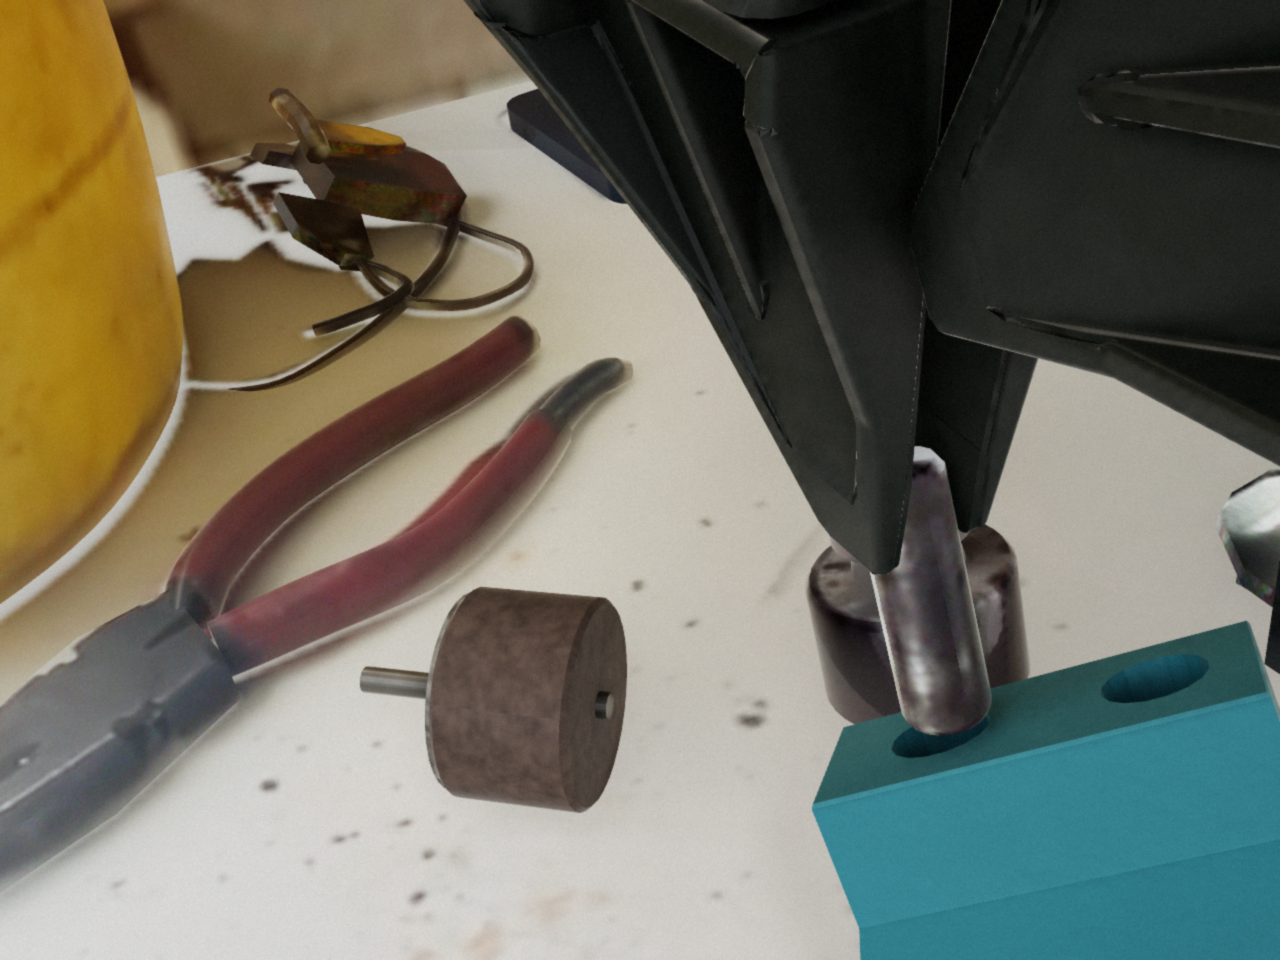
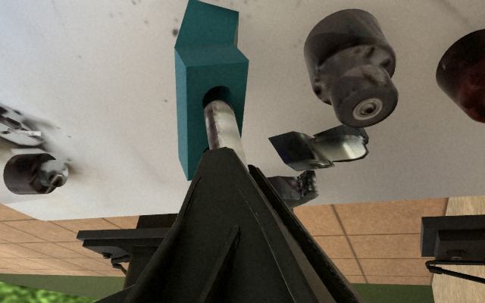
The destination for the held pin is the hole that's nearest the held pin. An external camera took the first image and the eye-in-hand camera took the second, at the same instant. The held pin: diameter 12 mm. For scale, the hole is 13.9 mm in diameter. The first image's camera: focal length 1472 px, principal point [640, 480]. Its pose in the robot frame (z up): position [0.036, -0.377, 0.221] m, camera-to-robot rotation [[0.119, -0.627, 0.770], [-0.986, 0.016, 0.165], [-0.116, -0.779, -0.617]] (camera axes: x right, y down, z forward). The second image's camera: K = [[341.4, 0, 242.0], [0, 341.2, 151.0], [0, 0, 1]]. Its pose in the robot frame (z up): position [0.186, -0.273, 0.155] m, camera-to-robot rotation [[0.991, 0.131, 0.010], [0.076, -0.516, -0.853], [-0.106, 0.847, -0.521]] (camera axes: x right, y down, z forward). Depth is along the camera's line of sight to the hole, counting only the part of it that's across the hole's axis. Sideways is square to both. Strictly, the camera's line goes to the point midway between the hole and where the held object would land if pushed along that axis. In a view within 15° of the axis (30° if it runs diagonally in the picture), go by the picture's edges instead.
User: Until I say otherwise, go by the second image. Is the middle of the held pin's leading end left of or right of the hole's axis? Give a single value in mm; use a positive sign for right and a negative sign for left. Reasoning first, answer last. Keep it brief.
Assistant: Leading end at [217, 109], hole at [218, 101]
Gap along the axis ≈ 2.6 mm
Pushed straight in, it lands at [215, 106]
Its miss has a component of 4.7 px left
Scale that way ≈ 2.4 px/mm
Offset = 4.7 / 2.4 = 2.0 mm
Answer: -2.0
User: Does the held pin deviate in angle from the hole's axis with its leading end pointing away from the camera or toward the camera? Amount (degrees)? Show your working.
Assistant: Leading end at [217, 109]
20 mm back along its center line: [225, 144]
If it were straight, that would be at [235, 136]
The difference has a component of 2.7 px away from the camera
At about 2.0 px/mm, that's 2.7 / 2.0 = 1.4 mm
Its tail end leans asin(1.4 / 20) = 4° that way, so its leading end points toward the camera
Answer: toward, 4°
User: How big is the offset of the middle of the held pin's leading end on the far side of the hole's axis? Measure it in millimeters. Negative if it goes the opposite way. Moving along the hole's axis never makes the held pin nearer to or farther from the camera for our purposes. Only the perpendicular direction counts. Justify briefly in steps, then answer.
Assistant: The second image: leading end at [217, 109], hole at [218, 101]
The first image: leading end at [948, 714], hole at [940, 733]
Let g be the gap along the axis, d the offset away from the second image's camera, and s the offset to the right in the second image
s ≈ -2.0 mm
In the second image it looks 2.7 mm out along the axis: 0.58 g + 0.82 d + 0.01 s = 2.7
In the first image it looks 2.0 mm out along the axis: 0.94 g + 0.1 d + 0.33 s = 2.0
Solving: g = 2.7 mm, d = 1.4 mm
Answer: 1.4
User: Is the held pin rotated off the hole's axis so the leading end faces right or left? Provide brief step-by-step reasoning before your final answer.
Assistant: Leading end at [217, 109]
20 mm back along its center line: [225, 144]
If it were straight, that would be at [235, 136]
The difference has a component of 12.4 px left
At about 2.68 px/mm, that's 12.4 / 2.68 = 4.6 mm
Its tail end leans asin(4.6 / 20) = 13° that way, so its leading end points right
Answer: right
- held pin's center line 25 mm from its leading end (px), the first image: [913, 550]
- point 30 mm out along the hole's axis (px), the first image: [863, 532]
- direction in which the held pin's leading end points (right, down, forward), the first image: [0.25, 0.91, 0.34]
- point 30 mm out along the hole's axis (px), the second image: [245, 142]
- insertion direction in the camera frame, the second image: [-0.37, -0.60, 0.71]
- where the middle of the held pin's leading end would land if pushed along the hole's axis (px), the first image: [955, 732]
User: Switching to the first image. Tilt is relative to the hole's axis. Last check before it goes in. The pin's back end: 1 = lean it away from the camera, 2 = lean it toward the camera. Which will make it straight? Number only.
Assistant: 1
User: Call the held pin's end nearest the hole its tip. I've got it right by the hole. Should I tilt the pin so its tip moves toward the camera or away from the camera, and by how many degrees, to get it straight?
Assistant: Tip toward the camera, 12°
